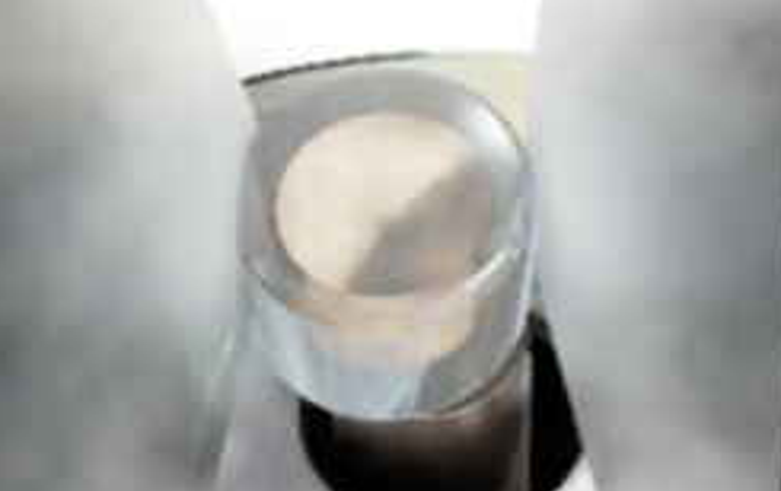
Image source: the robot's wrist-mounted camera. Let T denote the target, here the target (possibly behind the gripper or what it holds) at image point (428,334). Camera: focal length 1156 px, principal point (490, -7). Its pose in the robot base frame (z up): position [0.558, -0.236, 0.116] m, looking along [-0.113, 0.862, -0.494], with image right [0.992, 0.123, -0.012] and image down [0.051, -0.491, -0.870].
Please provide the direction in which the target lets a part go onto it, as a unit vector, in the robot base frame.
[0.00, 0.00, -1.00]

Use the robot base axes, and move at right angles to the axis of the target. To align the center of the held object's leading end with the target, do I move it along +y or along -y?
-y

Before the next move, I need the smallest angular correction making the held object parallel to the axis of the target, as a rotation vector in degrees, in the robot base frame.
[-17, -4, 0]

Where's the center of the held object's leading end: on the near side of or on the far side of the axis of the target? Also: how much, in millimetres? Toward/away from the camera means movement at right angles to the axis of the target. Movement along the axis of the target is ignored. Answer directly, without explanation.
2 mm to the far side

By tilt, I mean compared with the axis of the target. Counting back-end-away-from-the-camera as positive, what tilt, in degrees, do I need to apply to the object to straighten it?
18 degrees

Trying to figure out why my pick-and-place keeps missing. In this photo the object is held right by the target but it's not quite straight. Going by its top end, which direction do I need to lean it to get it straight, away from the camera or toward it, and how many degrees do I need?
Away from the camera, 18°

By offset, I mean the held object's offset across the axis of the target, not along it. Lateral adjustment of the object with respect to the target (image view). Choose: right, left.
Right

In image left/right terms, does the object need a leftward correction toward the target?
No
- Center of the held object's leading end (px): (391, 287)
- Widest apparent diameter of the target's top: 206 px
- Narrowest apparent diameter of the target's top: 153 px
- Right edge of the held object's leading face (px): (527, 276)
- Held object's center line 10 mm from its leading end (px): (386, 228)
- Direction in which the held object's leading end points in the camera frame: [-0.03, 0.68, 0.73]
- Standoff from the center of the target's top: 4 mm
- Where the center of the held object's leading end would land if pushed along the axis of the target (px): (393, 322)
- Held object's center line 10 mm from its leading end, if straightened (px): (384, 200)
